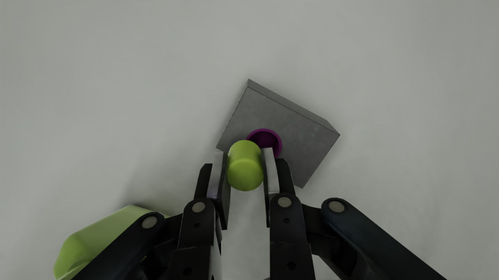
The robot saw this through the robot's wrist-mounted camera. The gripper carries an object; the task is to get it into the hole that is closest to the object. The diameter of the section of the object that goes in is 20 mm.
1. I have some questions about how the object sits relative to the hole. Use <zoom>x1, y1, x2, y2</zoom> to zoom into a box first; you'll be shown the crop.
<zoom>180, 90, 300, 210</zoom>
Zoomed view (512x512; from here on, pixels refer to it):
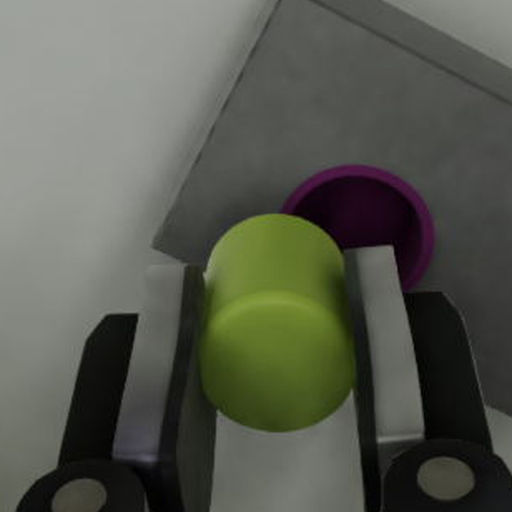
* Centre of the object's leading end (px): [277, 277]
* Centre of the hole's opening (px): [354, 239]
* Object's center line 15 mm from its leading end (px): [273, 329]
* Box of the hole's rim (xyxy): [286, 175, 422, 299]
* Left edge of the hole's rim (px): [286, 239]
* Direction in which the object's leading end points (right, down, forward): [0.01, -0.38, 0.92]
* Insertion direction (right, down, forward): [0.01, -0.37, 0.93]
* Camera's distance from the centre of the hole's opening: 16.9 cm
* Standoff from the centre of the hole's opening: 19.9 mm
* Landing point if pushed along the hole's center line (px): [281, 223]

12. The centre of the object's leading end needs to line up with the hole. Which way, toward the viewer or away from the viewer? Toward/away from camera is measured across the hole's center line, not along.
Away

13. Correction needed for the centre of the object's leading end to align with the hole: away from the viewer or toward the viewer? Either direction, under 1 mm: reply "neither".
Away

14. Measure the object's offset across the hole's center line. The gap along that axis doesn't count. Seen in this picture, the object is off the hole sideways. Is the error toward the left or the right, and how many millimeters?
Toward the left, 11.6 mm
